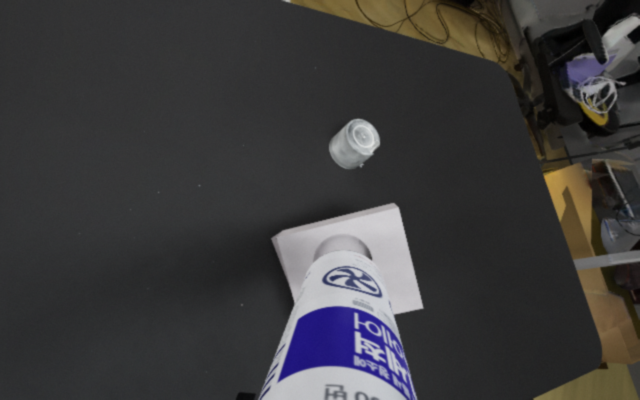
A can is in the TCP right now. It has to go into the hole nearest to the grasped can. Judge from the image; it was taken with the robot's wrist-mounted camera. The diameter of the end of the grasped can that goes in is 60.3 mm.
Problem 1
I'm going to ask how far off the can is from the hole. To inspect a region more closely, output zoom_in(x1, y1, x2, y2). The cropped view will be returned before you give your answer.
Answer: zoom_in(180, 80, 500, 400)
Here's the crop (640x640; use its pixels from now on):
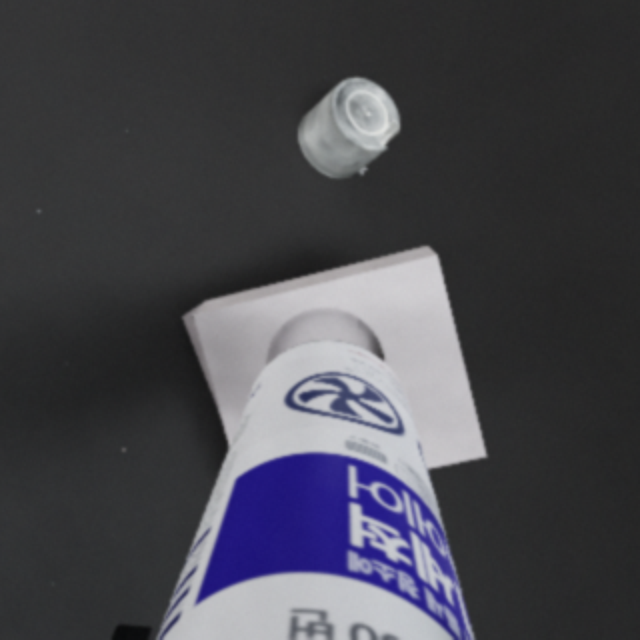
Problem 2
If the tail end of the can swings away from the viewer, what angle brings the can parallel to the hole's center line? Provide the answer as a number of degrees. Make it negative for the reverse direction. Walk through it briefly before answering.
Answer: Leading end at (328, 414)
50 mm back along its center line: (325, 478)
If it were straight, that would be at (326, 477)
The difference has a component of 1.6 px away from the viewer
At about 3.17 px/mm, that's 1.6 / 3.17 = 0.5 mm
Its tail end leans asin(0.5 / 50) = 1° that way, so its leading end points toward the viewer
=> -1
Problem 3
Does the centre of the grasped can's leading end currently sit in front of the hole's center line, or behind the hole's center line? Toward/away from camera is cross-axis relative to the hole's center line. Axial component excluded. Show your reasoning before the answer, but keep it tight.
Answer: Leading end at (328, 414), hole at (325, 365)
Gap along the axis ≈ 95.8 mm
Pushed straight in, it lands at (330, 345)
Its miss has a component of 21.1 px toward the viewer
Scale that way ≈ 1.88 px/mm
Offset = 21.1 / 1.88 = 11.2 mm
=> in front
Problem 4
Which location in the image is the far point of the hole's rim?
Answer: (322, 422)
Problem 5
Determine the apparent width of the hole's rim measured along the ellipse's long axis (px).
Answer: 119 px
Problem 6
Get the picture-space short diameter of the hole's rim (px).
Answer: 114 px
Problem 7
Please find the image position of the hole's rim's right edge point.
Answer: (384, 369)
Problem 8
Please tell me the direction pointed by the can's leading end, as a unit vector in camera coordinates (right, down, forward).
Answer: [0.09, -0.13, 0.99]
